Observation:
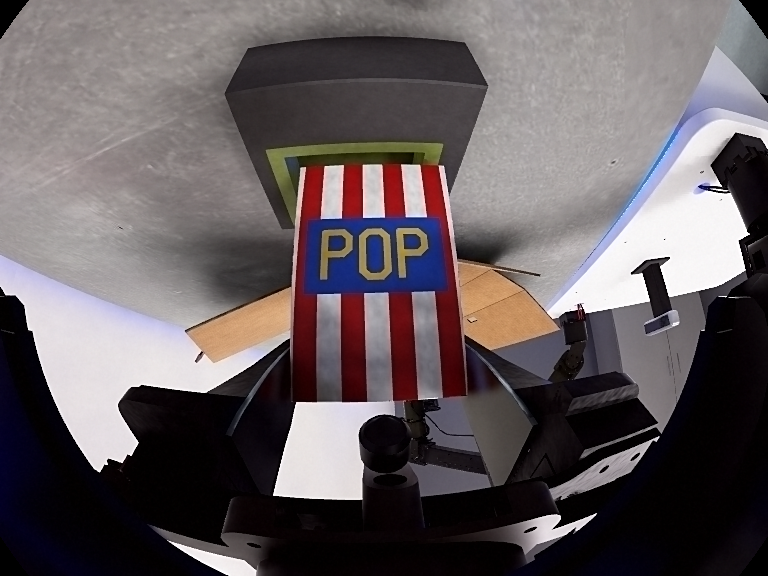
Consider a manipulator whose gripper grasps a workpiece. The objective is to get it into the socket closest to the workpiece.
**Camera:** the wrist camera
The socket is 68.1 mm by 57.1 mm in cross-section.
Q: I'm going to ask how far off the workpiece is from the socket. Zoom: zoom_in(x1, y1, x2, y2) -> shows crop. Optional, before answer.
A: zoom_in(190, 30, 580, 420)
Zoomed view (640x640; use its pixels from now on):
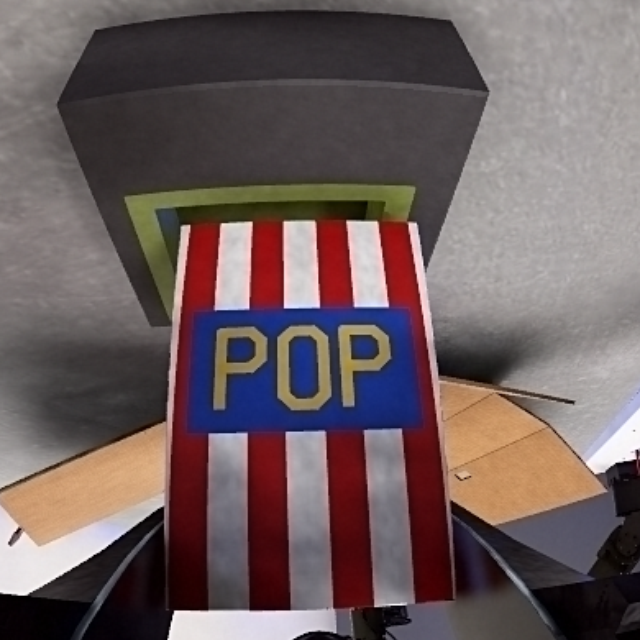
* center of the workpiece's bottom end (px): x=298, y=277
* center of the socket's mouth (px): x=272, y=260
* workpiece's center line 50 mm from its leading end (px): x=303, y=425
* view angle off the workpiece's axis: 54°
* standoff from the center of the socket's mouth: 9.9 mm
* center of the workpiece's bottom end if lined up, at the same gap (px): x=272, y=284
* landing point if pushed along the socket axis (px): x=297, y=253

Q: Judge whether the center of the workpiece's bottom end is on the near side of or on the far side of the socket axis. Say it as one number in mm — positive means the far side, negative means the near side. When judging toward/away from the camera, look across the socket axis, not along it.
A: -3.2

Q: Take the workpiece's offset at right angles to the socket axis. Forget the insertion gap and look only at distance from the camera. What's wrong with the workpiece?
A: Too close to the camera.

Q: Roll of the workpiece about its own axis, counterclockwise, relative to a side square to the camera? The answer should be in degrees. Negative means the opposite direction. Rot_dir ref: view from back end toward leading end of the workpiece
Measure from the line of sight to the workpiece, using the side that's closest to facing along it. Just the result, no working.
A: -1

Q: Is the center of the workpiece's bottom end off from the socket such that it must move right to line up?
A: no
